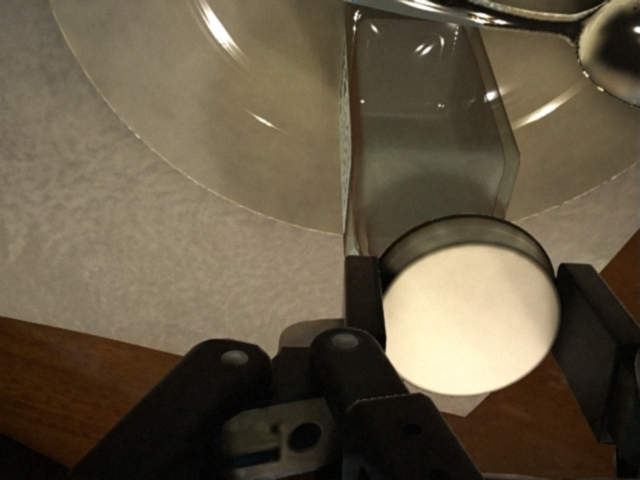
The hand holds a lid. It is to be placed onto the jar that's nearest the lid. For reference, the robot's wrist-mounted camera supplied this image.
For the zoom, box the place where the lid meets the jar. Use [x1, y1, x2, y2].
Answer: [280, 80, 630, 430]
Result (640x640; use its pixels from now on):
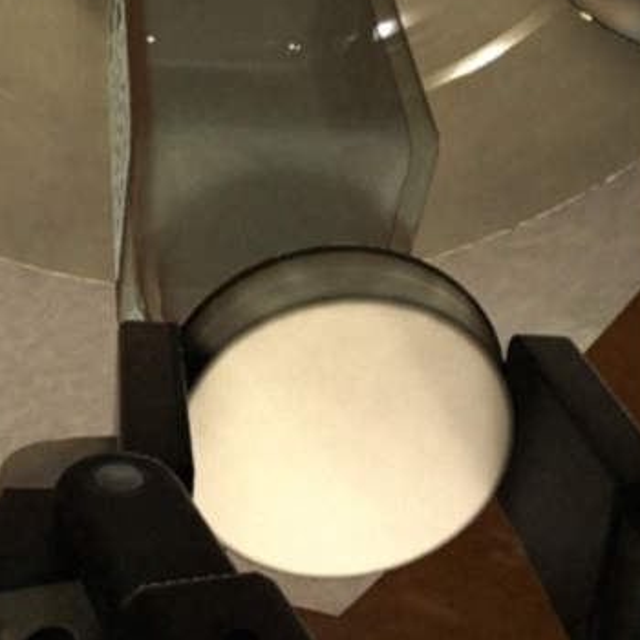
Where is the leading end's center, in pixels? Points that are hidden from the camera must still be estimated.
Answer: (328, 395)
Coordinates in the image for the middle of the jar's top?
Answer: (288, 359)
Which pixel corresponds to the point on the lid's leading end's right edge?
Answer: (502, 364)
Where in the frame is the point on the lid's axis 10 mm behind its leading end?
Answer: (341, 440)
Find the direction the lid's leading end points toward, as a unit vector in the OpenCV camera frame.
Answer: [0.01, -0.47, 0.88]
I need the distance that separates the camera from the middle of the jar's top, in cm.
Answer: 18.2 cm
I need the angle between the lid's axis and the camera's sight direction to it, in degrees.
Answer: 34
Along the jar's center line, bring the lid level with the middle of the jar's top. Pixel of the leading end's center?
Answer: (320, 353)
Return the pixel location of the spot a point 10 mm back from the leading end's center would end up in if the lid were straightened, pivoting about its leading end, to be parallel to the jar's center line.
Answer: (339, 456)
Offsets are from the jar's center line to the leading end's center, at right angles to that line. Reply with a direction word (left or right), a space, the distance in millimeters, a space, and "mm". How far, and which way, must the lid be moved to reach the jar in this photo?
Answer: left 4.3 mm
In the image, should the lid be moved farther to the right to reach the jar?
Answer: No
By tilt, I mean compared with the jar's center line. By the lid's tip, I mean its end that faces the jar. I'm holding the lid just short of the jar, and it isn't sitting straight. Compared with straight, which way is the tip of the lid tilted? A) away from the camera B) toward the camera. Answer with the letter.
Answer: A
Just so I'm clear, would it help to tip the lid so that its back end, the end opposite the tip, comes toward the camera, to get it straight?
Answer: No
